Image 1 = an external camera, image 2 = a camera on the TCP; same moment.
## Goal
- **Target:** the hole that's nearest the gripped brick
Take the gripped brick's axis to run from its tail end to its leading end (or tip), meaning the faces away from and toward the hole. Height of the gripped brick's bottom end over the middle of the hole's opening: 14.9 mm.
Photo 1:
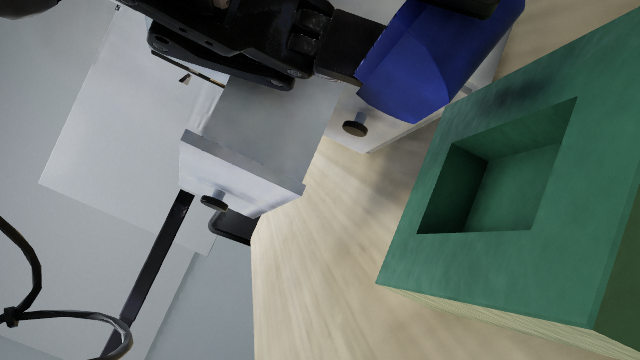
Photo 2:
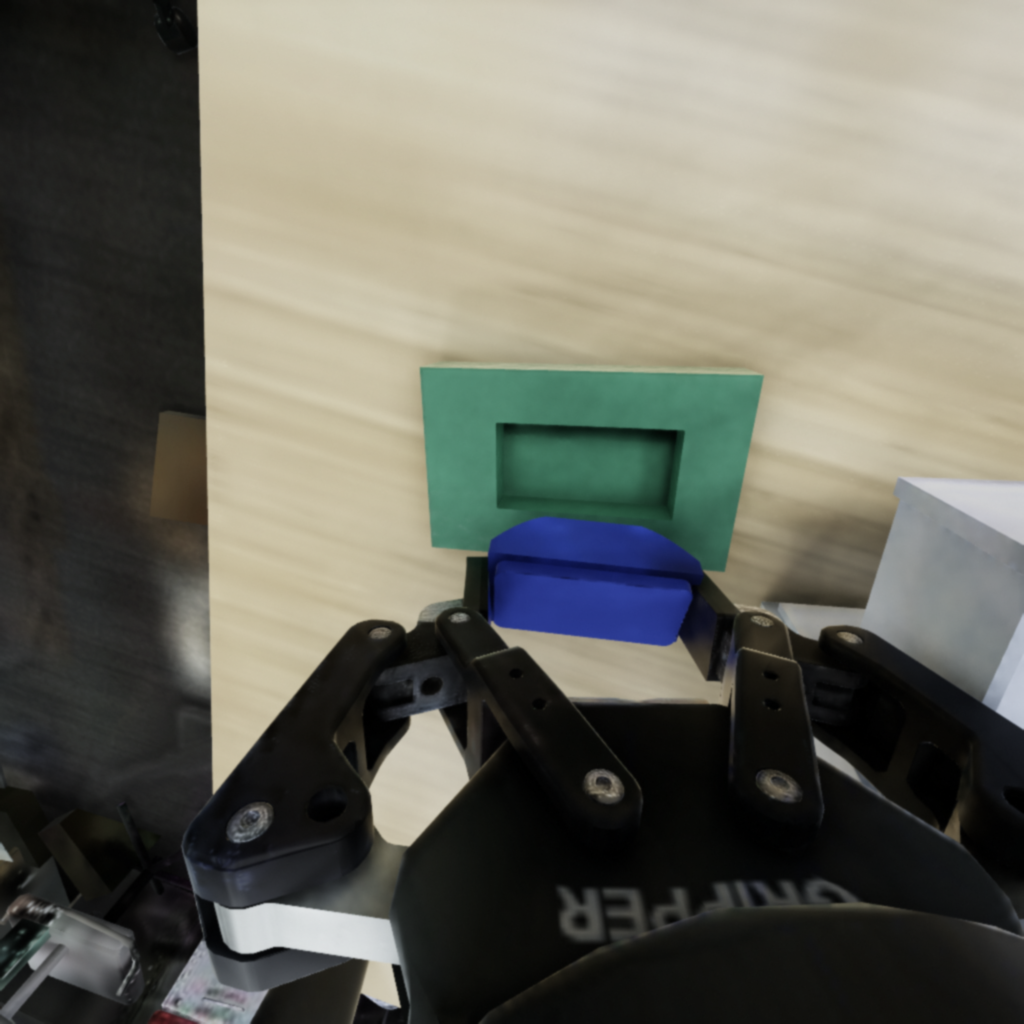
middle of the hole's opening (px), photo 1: (482, 177)
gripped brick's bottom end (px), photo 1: (464, 71)
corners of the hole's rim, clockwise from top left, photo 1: (451, 142), (578, 95), (530, 230), (415, 234)
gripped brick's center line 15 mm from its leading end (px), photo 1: (424, 36)
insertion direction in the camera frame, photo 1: [0.89, 0.42, 0.16]
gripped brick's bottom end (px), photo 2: (586, 556)
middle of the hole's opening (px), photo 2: (584, 471)
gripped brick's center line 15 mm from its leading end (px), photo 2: (586, 588)
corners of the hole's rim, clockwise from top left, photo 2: (495, 422), (685, 430), (672, 520), (496, 508)
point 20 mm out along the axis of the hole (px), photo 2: (582, 490)
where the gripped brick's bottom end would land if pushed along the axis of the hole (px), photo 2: (587, 538)
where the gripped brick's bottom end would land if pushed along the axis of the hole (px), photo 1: (509, 95)
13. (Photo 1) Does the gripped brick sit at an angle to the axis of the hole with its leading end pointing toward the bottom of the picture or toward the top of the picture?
down
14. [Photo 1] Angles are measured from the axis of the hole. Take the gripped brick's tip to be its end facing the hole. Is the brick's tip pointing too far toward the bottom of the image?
Yes
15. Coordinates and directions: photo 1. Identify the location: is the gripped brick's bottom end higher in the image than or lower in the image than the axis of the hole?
higher
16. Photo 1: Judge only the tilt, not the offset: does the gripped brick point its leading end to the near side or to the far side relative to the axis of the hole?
near side
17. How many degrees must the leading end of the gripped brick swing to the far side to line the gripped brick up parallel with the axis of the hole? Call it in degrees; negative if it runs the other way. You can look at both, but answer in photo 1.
+10
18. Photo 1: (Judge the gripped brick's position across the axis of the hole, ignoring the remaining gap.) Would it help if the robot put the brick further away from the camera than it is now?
No
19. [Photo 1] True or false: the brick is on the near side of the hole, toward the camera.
False
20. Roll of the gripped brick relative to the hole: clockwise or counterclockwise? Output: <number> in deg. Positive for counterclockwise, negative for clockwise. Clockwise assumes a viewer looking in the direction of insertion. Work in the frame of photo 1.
-5
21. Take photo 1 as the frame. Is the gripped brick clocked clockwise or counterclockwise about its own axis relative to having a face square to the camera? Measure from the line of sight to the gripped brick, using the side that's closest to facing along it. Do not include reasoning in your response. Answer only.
counterclockwise
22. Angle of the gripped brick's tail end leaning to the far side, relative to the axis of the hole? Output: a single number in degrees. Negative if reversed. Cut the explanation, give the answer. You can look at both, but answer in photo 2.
+16
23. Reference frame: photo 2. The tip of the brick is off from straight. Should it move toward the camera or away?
away
